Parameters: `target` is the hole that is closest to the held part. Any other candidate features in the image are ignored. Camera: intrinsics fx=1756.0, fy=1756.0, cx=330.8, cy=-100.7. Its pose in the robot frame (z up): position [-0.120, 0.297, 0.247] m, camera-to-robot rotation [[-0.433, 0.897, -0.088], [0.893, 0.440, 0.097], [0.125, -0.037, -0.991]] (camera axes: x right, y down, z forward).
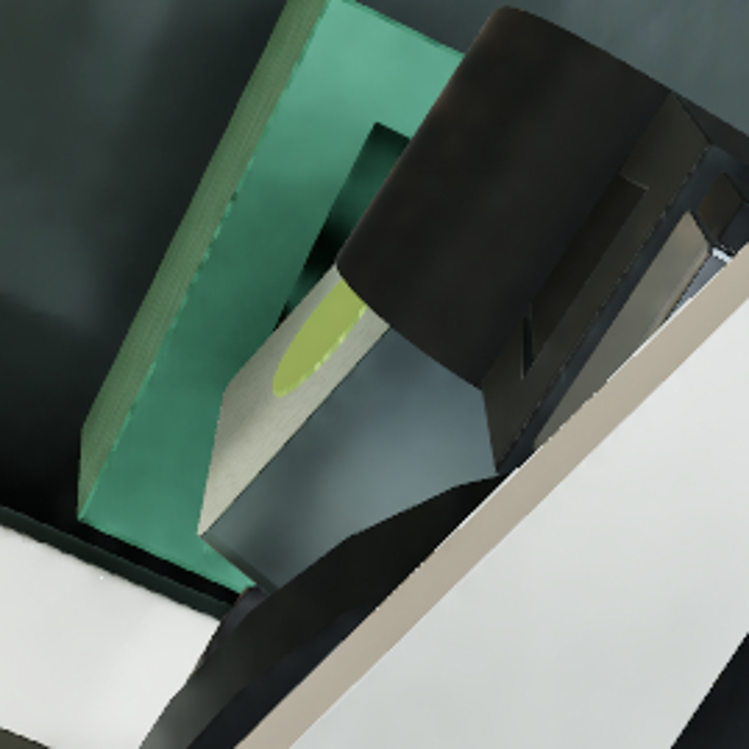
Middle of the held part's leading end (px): (406, 325)
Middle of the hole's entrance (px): (390, 313)
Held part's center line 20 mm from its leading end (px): (412, 394)
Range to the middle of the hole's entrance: 21.2 cm
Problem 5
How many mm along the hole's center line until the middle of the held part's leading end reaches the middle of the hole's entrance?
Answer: Can't tell exactly when looking along the axis: probably 0 to 19 mm. A side view would help.
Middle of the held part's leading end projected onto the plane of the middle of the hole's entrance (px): (392, 308)
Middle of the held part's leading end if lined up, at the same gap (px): (404, 330)
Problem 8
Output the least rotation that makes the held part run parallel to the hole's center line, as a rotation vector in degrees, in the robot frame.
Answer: [-3, -11, 0]
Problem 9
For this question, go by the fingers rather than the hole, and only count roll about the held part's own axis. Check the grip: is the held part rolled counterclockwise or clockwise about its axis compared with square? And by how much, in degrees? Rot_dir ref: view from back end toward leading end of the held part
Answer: 10 deg clockwise
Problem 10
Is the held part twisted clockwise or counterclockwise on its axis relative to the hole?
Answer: Clockwise
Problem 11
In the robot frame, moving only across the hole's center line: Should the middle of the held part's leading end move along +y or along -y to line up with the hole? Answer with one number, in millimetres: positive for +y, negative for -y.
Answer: 0.0
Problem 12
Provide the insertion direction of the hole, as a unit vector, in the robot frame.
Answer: [0.00, 0.00, -1.00]
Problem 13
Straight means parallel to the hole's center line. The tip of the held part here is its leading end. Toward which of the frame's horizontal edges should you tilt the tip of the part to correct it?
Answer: Toward the bottom edge
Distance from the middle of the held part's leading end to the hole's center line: 0.6 mm
